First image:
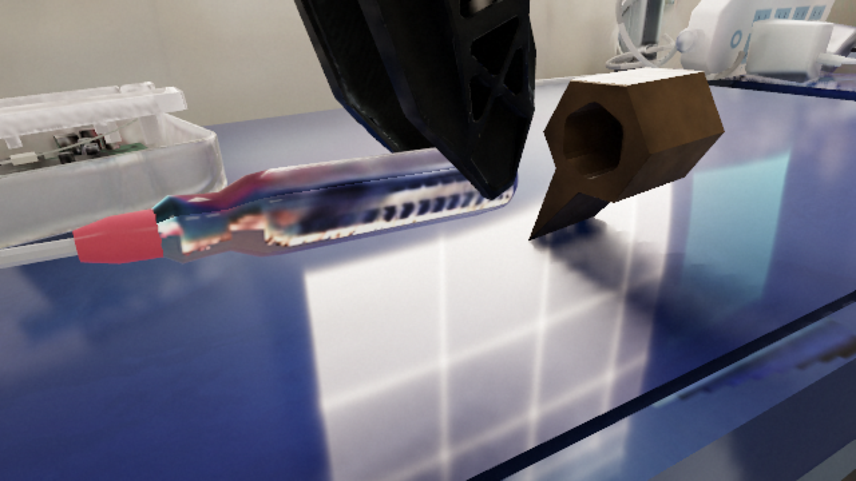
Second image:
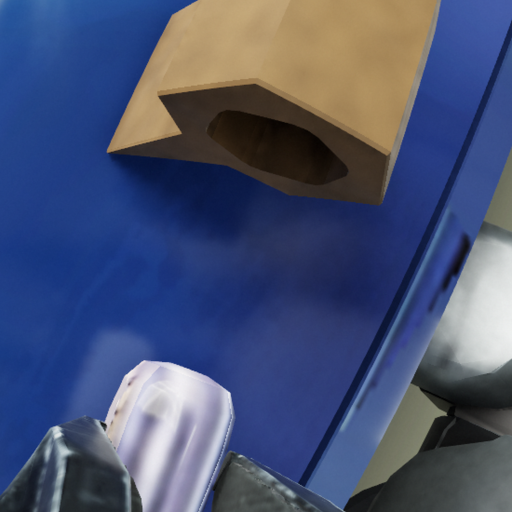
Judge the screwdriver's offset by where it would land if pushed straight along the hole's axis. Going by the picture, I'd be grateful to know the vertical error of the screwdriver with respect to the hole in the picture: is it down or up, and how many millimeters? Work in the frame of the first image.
Down, 2.6 mm

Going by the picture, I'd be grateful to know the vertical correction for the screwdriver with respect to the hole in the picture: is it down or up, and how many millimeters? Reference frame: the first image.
Up, 2.6 mm

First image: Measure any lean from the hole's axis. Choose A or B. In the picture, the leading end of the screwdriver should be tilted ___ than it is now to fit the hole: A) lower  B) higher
B
